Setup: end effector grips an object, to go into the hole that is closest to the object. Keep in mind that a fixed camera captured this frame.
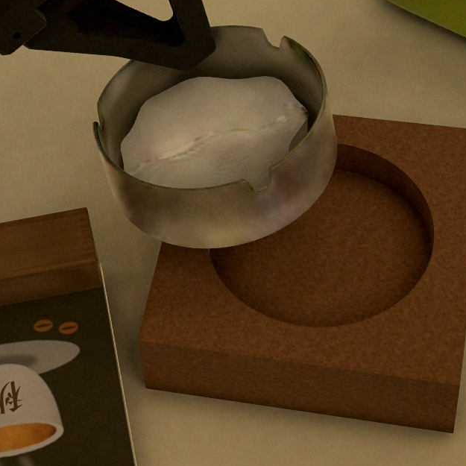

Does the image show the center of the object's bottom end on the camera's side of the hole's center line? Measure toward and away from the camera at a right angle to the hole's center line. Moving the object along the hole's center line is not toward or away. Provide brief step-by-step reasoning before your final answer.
Bottom at (223, 164), hole at (319, 230)
Gap along the axis ≈ 28.0 mm
Pushed straight in, it lands at (227, 210)
Its miss has a component of 24.1 px away from the camera
Scale that way ≈ 2.21 px/mm
Offset = 24.1 / 2.21 = 10.9 mm
Final answer: no

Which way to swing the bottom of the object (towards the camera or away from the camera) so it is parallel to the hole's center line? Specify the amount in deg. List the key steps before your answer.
If it were straight, the object would be seen about 38° from end-on
It's seen about 45° from end-on
Its tail end leans 45 - 38 = 7° away from the camera, so its bottom points towards the camera
Final answer: 7° away

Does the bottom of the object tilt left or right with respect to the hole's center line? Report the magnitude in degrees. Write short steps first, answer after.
Bottom at (223, 164)
30 mm back along its center line: (208, 104)
If it were straight, that would be at (219, 110)
The difference has a component of 11.0 px left
At about 2.93 px/mm, that's 11.0 / 2.93 = 3.8 mm
Its tail end leans asin(3.8 / 30) = 7° that way, so its bottom points right
Final answer: 7° right
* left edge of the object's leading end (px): (113, 179)
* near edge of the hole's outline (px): (325, 327)
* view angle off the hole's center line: 35°
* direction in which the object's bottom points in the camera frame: [0.23, 0.67, 0.71]
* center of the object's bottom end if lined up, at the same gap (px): (318, 184)
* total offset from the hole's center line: 34.9 mm
